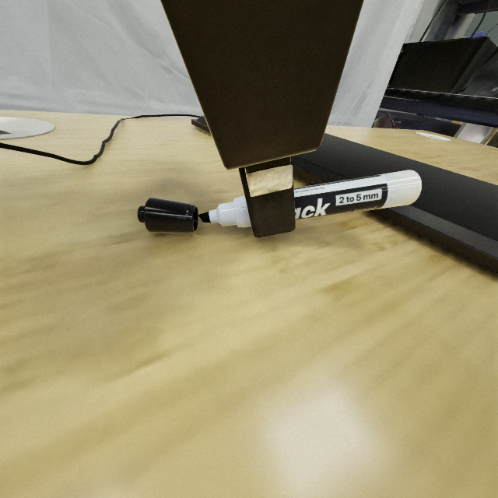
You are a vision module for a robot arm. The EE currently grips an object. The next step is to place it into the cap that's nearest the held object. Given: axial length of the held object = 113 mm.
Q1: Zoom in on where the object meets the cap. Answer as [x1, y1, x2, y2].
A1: [170, 160, 270, 260]
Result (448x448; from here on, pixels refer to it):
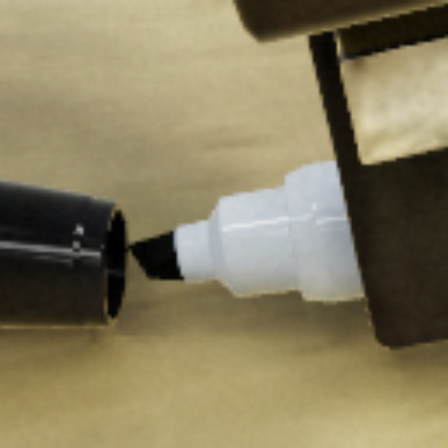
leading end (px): (128, 257)
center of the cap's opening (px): (116, 265)
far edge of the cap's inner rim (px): (126, 265)
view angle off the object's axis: 75 degrees
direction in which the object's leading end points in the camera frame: [-0.99, 0.14, 0.03]
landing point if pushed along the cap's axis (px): (120, 257)
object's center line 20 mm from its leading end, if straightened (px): (290, 272)

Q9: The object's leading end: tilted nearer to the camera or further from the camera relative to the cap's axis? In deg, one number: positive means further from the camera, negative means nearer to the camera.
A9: 5

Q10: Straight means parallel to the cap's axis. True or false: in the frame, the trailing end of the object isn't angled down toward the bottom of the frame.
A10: True

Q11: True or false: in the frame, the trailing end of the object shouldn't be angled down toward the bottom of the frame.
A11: False
